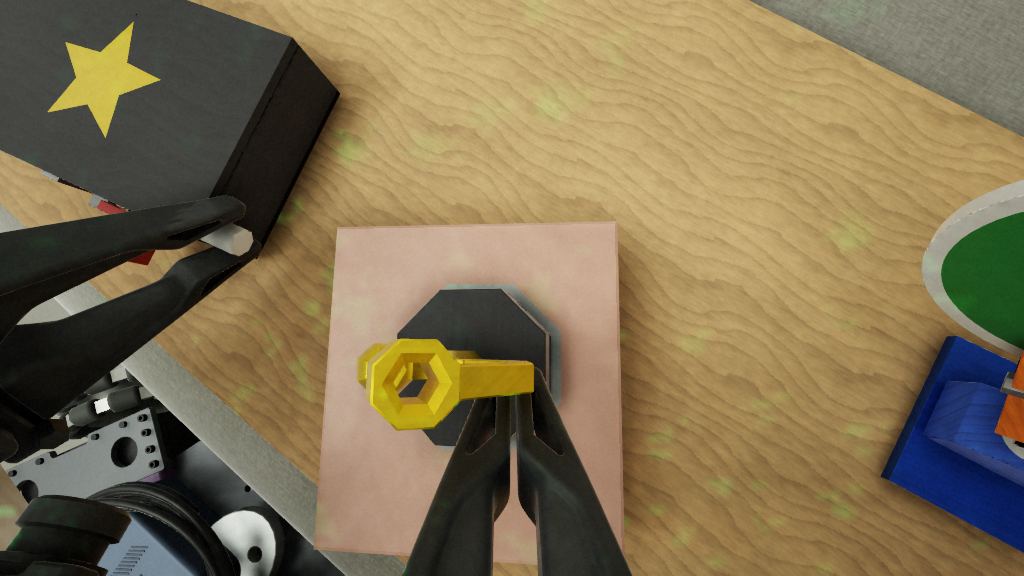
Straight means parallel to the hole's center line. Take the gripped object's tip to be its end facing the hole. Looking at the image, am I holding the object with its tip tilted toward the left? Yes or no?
No
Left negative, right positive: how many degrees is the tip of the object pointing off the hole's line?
4.5°
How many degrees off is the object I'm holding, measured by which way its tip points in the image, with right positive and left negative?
4.5°
